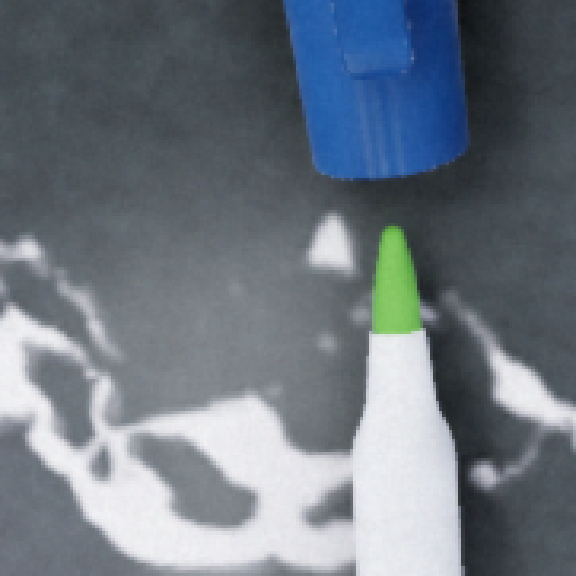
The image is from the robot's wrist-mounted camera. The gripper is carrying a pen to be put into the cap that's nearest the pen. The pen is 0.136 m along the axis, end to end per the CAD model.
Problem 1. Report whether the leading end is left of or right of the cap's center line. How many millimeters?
Left, 0.6 mm

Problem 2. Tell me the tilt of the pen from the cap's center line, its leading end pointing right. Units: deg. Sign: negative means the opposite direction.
+5

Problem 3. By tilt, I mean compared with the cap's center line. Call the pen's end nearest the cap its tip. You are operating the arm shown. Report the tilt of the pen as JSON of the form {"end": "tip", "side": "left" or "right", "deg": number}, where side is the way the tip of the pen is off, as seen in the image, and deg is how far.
{"end": "tip", "side": "right", "deg": 5}

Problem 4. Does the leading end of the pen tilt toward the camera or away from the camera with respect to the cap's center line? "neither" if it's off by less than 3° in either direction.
Away

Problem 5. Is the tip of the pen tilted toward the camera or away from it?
away

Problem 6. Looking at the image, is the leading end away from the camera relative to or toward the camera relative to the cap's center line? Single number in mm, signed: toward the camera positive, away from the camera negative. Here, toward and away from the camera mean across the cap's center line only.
-3.5

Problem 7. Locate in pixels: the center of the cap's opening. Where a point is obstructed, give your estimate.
x=391, y=154

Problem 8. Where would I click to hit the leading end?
x=392, y=225

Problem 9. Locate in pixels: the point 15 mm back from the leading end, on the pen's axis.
x=402, y=425

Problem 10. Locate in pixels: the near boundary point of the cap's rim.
x=394, y=174

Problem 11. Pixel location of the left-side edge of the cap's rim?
x=323, y=163

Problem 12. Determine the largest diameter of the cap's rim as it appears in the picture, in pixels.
135 px

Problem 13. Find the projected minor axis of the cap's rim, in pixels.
40 px

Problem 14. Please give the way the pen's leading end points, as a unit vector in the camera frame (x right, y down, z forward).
[-0.05, -0.92, -0.38]

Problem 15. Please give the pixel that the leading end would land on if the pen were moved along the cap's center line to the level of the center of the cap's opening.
x=380, y=140

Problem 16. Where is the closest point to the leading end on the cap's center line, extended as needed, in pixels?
x=403, y=240
